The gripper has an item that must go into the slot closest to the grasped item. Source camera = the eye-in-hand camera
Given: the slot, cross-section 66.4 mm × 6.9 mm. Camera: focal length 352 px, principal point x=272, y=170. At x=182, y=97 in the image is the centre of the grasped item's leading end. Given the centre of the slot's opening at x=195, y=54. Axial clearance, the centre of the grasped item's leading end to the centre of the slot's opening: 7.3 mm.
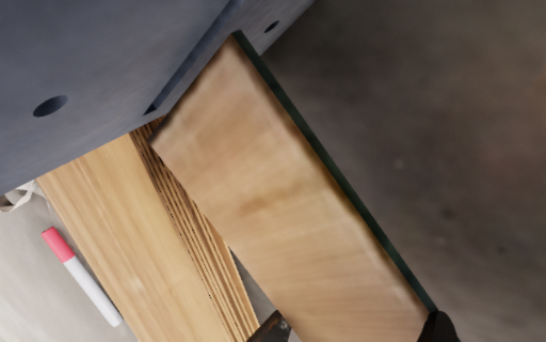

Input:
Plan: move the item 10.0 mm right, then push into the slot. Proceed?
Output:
Not yet. Turn the item 8.1 degrees clockwise, as seen from its tail end. Then make that move, and slide it straight in.
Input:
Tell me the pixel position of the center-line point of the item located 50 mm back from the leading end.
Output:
x=286, y=239
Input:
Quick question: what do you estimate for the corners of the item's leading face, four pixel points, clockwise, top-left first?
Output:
x=230, y=32, x=239, y=28, x=153, y=136, x=146, y=140
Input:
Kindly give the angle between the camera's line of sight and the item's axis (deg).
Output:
79.1 degrees
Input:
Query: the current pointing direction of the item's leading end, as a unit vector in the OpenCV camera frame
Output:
[-0.58, -0.80, -0.12]
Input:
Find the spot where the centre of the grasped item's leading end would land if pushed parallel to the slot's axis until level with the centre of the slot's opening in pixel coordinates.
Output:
x=165, y=75
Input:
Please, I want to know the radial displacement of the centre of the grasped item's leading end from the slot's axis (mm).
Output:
10.0 mm
